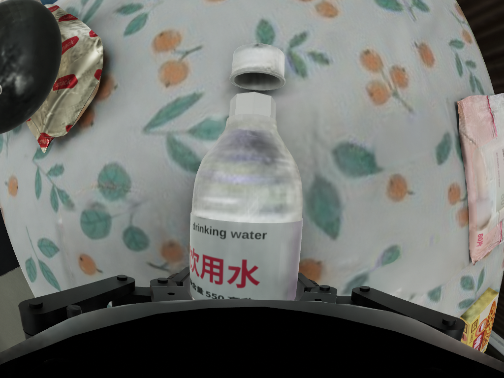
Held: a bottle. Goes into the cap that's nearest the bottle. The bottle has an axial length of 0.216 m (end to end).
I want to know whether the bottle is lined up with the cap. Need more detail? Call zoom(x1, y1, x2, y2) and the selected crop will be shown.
zoom(120, 0, 380, 260)
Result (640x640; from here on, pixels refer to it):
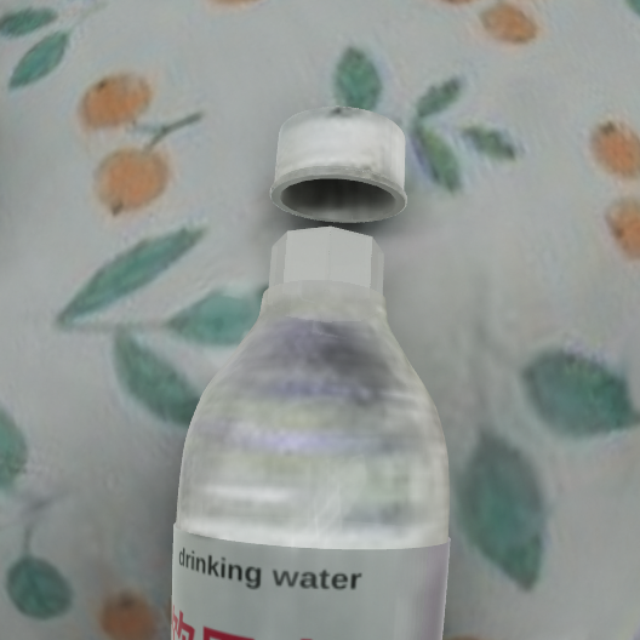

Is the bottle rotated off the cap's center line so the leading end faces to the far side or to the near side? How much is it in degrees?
6.0° to the far side

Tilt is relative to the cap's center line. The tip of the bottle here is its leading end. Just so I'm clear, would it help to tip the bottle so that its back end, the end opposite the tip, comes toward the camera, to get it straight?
No
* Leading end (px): [328, 249]
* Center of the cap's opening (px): [338, 201]
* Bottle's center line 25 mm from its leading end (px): [322, 354]
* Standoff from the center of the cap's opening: 11.8 mm
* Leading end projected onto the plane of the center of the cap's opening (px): [331, 201]
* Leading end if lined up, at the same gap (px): [335, 248]
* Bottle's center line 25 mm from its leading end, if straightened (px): [321, 356]
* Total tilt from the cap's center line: 6.0°
